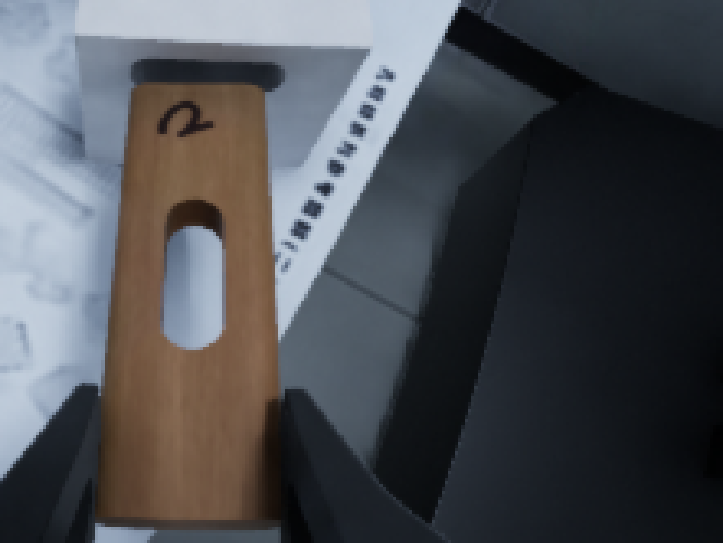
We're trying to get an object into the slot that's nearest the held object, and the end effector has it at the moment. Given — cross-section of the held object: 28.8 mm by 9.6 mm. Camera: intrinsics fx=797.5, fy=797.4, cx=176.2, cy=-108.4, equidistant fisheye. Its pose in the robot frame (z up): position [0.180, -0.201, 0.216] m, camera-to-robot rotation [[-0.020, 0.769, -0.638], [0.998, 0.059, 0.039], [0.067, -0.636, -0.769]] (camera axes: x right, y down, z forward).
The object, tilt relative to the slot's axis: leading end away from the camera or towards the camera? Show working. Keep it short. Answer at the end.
If it were straight, the object would be seen about 65° from end-on
It's seen about 49° from end-on
Its tail end leans 65 - 49 = 16° towards the camera, so its leading end points away from the camera
Answer: Away

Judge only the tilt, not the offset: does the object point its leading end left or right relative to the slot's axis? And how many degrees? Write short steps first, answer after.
Leading end at (197, 98)
50 mm back along its center line: (193, 309)
If it were straight, that would be at (194, 332)
The difference has a component of 1.5 px left
At about 5.57 px/mm, that's 1.5 / 5.57 = 0.3 mm
Its tail end leans asin(0.3 / 50) = 0° that way
Answer: 0°

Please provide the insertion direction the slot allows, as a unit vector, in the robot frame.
[-1.00, 0.00, 0.00]

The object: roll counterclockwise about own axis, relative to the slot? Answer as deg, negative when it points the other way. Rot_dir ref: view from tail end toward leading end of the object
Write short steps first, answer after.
Across its leading end, its midline runs from (130, 97) to (264, 98)
Matched to the slot, that would run from (130, 93) to (263, 102)
So it's rolled about 5° counterclockwise
Answer: 5

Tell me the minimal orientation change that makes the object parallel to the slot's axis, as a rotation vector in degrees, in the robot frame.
[0, 16, 2]

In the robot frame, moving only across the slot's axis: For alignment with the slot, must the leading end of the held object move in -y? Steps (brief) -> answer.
Move right ≈ 2.2 mm, along [0.00, 1.00, 0.09]
Move away from the camera ≈ 0.3 mm, along [0.00, 0.09, -1.00]
y: 2.2 × 1.0 + 0.3 × 0.09 = 2.2 mm
Answer: No

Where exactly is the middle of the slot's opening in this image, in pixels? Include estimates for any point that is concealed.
(207, 76)

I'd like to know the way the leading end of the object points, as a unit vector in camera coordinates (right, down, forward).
[0.03, -0.56, 0.83]

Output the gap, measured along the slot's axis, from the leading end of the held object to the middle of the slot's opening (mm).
5.5

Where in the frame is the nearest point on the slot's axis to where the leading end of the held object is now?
(207, 99)

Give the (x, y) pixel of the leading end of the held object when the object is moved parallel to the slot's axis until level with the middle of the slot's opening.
(197, 75)
